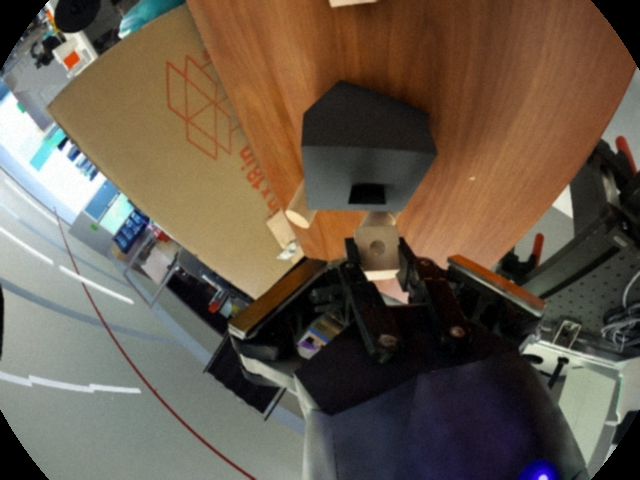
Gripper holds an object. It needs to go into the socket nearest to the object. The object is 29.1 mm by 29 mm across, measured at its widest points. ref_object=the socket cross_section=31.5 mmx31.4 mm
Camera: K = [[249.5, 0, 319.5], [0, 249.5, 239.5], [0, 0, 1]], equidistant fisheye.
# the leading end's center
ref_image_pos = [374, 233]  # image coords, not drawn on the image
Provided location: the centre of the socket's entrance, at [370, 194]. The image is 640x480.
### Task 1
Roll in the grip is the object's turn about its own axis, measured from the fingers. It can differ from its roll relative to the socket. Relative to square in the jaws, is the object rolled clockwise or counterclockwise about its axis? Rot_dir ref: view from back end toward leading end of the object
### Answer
counterclockwise

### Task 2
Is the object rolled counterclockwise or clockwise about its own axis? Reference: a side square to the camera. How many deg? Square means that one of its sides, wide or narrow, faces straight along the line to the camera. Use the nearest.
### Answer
6.3° clockwise

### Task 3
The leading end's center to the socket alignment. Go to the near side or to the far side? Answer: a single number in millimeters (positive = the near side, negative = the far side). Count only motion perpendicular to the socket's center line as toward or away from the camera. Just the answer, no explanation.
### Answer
0

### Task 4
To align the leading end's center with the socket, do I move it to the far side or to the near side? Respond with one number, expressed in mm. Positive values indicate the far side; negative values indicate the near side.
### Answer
0

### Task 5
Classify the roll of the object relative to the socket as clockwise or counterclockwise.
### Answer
counterclockwise

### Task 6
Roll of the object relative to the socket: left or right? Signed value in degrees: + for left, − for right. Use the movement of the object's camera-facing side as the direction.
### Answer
7.2

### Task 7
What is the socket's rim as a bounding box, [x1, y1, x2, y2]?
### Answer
[347, 182, 395, 205]

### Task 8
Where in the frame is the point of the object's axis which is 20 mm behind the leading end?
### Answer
[376, 261]

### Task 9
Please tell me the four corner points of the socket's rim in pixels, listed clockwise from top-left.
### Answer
[352, 182], [395, 184], [385, 205], [347, 204]

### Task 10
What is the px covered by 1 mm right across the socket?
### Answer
1.3

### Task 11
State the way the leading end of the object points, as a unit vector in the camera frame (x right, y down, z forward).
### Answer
[0.00, -0.94, 0.35]

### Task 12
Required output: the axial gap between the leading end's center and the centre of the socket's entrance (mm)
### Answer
31

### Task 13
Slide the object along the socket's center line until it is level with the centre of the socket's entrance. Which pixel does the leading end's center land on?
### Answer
[370, 195]

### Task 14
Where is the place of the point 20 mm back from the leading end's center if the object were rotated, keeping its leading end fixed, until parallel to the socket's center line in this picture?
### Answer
[376, 260]
